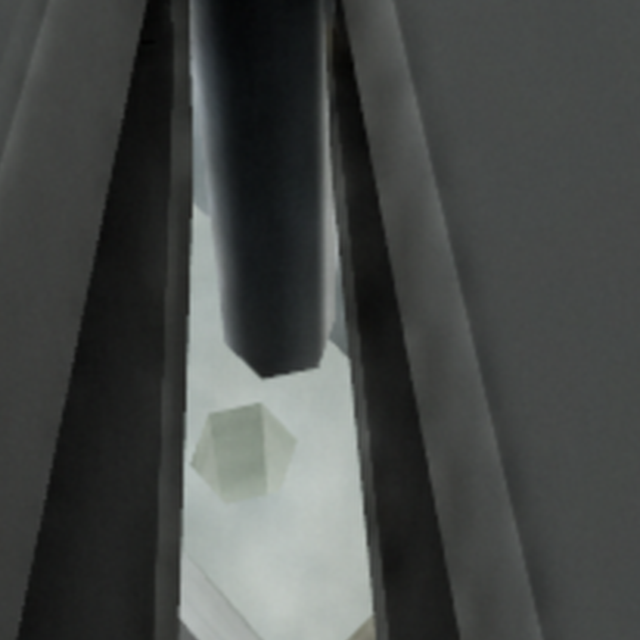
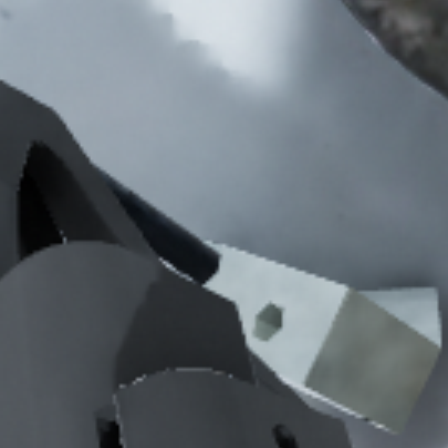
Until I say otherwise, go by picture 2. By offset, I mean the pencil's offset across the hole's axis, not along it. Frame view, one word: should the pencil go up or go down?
down

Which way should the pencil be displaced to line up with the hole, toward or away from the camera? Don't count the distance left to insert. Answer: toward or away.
away

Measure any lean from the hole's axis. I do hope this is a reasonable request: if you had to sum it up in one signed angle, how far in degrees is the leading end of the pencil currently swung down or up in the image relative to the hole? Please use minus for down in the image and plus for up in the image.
-3°

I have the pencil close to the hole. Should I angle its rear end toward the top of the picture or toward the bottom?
Bottom

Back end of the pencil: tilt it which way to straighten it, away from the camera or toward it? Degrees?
Toward the camera, 6°

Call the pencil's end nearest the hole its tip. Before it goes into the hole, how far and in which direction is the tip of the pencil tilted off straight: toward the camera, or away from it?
6° toward the camera

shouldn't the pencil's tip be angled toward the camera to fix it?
no
